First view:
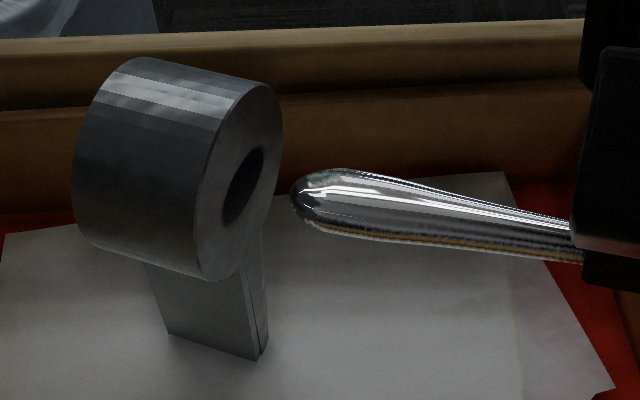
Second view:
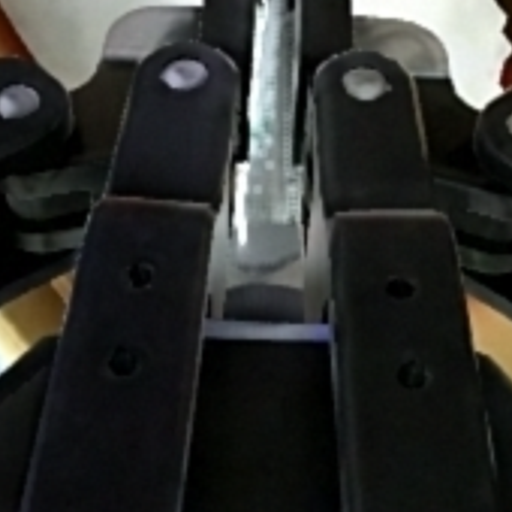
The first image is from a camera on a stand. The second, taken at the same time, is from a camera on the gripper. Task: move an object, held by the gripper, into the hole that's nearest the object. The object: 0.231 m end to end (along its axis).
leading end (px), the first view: (291, 191)
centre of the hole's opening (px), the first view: (244, 184)
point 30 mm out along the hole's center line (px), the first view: (347, 211)
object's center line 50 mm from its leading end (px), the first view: (471, 226)
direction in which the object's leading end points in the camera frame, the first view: [-0.93, -0.19, 0.32]
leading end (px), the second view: (257, 267)
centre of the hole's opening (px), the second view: (271, 311)
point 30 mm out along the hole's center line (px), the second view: (279, 223)
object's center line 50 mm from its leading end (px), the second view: (267, 111)
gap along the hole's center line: 12.2 mm
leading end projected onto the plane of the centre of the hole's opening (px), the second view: (255, 301)
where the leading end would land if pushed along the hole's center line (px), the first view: (250, 180)
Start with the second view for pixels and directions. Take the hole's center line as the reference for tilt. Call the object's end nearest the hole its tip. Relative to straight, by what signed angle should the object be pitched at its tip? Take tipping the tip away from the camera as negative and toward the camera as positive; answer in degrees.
+5°
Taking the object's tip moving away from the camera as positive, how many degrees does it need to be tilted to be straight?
-5°
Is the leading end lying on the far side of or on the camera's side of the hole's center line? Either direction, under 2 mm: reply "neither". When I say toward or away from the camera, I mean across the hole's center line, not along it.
far side
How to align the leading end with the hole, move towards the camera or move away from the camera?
towards
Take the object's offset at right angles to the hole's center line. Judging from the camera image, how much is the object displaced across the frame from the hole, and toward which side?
4.0 mm toward the left
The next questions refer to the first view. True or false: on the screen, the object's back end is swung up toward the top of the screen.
True
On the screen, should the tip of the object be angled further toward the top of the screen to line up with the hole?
Yes
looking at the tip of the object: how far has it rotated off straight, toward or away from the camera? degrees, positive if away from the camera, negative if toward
+4°
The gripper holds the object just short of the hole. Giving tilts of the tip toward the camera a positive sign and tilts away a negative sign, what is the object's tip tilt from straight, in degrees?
-4°
